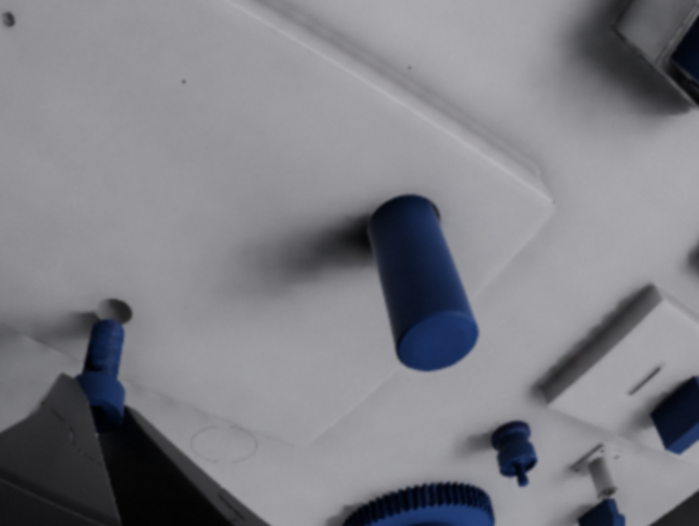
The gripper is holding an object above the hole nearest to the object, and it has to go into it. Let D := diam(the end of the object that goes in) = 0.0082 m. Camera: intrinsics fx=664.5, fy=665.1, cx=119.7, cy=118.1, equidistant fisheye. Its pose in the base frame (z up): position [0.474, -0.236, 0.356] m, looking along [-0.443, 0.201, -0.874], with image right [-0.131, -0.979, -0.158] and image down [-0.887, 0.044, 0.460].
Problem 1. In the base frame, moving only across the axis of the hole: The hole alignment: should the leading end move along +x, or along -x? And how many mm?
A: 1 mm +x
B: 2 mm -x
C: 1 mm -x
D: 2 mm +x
D

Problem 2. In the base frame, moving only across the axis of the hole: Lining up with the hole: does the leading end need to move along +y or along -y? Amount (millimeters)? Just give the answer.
1 mm -y

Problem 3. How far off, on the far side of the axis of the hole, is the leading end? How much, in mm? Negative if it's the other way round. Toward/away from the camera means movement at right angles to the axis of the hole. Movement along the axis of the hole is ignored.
2

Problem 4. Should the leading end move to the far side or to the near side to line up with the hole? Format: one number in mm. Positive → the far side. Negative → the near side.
-2

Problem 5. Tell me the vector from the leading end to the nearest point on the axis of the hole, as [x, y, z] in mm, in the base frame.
[2.3, -0.9, 0.0]

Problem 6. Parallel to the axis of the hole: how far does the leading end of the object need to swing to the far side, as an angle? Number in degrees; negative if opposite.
-4

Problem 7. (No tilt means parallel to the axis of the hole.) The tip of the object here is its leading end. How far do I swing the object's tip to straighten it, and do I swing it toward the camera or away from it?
4°, toward the camera

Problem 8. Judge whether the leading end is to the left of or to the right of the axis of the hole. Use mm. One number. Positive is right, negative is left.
0

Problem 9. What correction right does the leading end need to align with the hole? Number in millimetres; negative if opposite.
0

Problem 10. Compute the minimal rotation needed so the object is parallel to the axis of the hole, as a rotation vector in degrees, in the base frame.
[-3, -3, 0]

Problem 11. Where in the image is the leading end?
(108,330)

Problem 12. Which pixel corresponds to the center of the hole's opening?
(113,312)

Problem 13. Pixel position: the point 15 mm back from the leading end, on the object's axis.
(100,374)

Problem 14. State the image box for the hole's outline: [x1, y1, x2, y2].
[96, 299, 131, 324]

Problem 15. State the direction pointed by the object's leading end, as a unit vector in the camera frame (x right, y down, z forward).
[0.11, -0.41, 0.90]

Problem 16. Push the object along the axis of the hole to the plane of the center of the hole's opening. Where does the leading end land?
(111,318)
